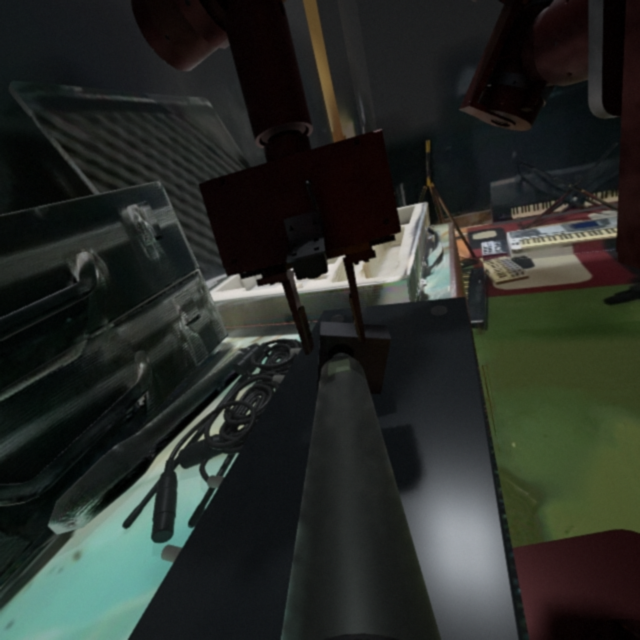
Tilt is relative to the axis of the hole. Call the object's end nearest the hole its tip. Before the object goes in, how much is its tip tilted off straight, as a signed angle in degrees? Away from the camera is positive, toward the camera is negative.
+15.5°
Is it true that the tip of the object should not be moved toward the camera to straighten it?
No
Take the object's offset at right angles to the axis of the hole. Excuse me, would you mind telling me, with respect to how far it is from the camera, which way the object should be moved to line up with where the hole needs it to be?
Nearer the camera
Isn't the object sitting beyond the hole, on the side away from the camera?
Yes
